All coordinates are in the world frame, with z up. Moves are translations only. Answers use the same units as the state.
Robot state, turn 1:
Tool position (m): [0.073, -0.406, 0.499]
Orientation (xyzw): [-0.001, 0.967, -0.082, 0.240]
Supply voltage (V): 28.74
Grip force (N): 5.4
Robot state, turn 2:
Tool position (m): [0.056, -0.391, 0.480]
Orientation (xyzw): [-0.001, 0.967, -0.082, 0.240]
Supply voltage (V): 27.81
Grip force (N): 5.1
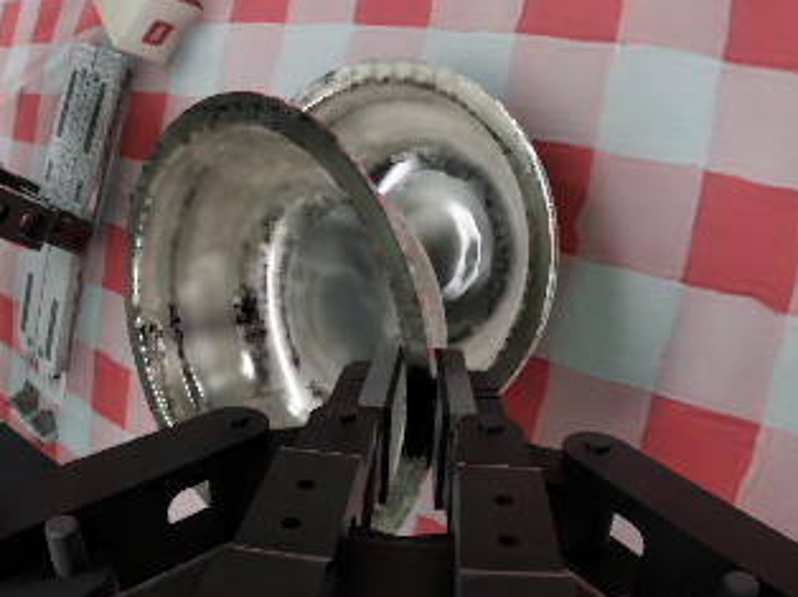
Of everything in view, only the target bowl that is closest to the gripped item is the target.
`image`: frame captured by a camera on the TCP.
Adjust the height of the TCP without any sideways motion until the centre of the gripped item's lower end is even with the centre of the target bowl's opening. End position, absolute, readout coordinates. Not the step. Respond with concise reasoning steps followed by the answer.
Now at [0.056, -0.391, 0.480]
Move by [0.000, 0.000, -0.019]
x: 0.056 + 0.000 = 0.056
y: -0.391 + 0.000 = -0.391
z: 0.480 - 0.019 = 0.461
Final answer: [0.056, -0.391, 0.461]
